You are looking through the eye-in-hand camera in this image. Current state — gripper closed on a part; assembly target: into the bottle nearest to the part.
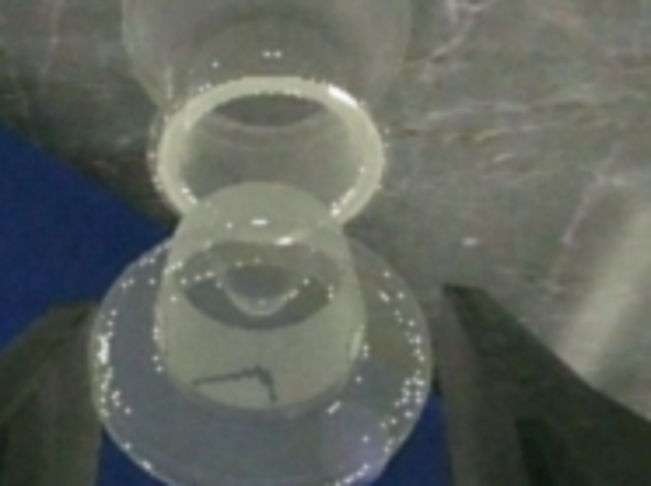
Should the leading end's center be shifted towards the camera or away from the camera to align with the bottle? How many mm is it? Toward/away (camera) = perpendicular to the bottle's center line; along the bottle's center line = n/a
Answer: 3.0 mm away
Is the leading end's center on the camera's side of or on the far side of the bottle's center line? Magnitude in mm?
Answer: 3.0 mm to the camera's side
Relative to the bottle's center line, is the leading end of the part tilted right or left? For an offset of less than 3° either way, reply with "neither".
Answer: neither
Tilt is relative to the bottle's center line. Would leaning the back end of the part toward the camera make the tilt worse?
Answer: Yes
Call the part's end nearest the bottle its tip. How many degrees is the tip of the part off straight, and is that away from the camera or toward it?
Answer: 14°, away from the camera
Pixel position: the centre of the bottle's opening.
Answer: (270, 163)
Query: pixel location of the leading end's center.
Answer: (259, 258)
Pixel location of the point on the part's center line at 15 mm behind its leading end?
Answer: (259, 330)
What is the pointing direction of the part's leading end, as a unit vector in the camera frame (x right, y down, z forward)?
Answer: [-0.01, -0.45, 0.89]
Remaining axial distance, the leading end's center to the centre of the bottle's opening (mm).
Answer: 20.8 mm
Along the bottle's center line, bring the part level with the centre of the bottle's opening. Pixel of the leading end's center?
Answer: (257, 147)
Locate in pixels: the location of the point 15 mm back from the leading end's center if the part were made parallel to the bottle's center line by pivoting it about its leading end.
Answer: (260, 353)
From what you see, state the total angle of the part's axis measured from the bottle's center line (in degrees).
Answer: 14
